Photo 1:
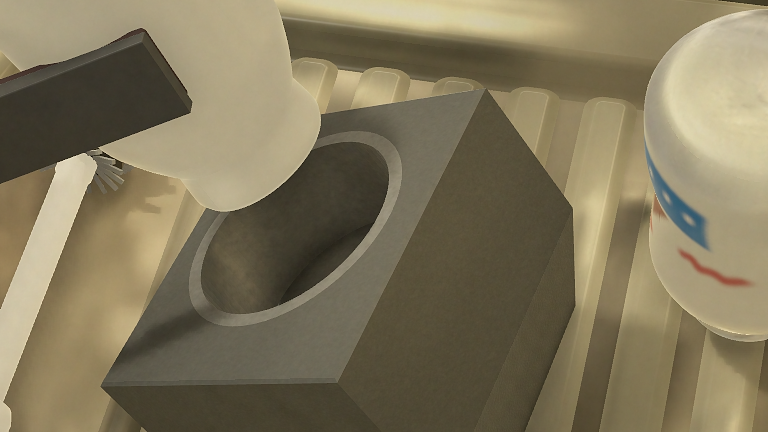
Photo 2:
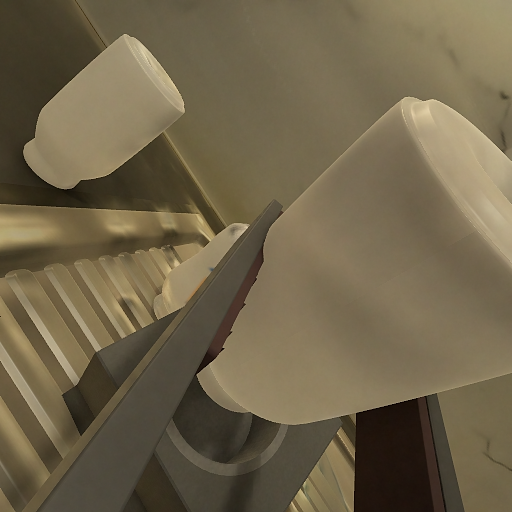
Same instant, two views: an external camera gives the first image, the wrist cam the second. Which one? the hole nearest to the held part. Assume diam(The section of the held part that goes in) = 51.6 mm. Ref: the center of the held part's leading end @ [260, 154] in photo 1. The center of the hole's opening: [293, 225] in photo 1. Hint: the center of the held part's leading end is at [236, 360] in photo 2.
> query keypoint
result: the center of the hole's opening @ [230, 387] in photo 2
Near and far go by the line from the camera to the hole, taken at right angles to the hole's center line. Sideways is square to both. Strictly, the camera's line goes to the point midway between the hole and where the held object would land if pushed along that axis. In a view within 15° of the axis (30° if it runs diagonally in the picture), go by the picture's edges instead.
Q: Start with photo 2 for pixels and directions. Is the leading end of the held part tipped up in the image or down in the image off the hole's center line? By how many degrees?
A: up, 1°
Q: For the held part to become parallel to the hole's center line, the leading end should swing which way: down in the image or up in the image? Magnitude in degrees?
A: down, 1°
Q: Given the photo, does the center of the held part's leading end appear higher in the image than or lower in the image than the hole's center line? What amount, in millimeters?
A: higher, 7 mm
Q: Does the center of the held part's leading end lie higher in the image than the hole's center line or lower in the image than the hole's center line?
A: higher
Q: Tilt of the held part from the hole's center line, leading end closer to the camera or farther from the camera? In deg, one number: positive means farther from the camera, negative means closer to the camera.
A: +1
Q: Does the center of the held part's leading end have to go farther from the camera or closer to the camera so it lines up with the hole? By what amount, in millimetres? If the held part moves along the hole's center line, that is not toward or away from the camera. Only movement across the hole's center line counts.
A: farther, 3 mm
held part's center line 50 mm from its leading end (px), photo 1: [127, 7]
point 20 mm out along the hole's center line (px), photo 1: [244, 169]
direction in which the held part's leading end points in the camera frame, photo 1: [0.55, 0.64, 0.54]
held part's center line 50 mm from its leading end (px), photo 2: [324, 308]
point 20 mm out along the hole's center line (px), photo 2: [255, 372]
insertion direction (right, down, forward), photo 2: [-0.52, 0.53, 0.67]
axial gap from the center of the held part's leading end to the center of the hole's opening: 17 mm
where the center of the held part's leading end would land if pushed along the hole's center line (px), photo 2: [217, 373]
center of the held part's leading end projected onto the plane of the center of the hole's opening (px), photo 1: [300, 202]
